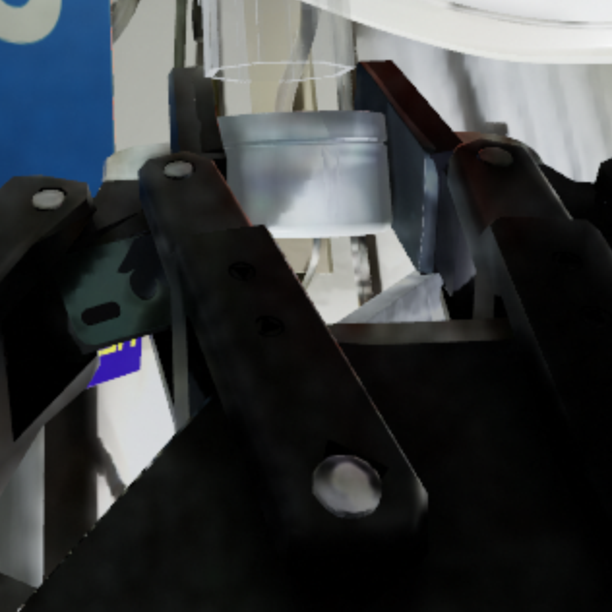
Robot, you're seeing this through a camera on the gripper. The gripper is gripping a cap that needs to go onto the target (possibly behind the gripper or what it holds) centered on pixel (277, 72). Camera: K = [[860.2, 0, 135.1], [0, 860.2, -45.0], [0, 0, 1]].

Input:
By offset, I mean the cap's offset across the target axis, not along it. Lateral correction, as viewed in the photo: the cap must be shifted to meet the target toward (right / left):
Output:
Left

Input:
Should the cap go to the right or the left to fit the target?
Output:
It should go to the left.
